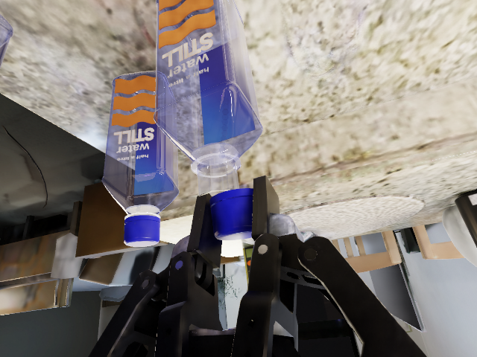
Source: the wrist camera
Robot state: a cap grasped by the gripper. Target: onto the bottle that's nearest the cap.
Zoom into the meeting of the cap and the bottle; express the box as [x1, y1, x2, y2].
[170, 160, 300, 290]
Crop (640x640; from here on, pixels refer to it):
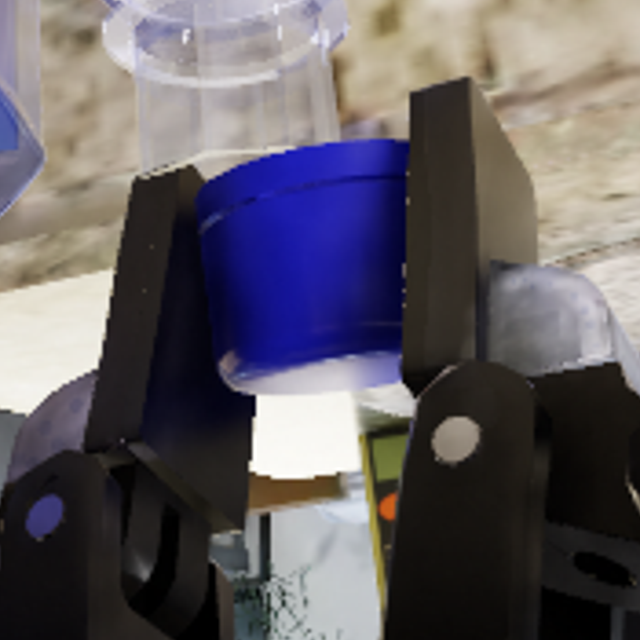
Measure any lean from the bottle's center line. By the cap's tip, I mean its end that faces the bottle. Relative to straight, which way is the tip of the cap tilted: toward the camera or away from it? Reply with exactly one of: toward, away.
toward
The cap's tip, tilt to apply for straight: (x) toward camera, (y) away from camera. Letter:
y
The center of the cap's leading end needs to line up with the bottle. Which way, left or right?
Left
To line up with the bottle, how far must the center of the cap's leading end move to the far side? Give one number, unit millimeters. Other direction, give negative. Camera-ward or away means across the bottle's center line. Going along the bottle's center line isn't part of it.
6.2
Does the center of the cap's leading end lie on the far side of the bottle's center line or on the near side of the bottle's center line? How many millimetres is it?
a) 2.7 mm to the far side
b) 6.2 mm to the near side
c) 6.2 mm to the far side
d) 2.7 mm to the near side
b
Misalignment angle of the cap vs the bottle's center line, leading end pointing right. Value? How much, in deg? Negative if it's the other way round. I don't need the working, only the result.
-1.5
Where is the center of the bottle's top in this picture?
(242, 186)
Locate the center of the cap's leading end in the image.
(328, 185)
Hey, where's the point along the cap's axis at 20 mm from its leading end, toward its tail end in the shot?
(352, 353)
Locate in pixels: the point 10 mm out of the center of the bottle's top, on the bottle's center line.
(249, 263)
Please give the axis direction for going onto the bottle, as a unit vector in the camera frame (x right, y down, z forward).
[-0.12, -0.91, 0.40]
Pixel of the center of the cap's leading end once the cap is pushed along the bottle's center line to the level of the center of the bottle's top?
(324, 159)
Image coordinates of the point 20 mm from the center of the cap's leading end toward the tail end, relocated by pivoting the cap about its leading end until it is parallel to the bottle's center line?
(348, 352)
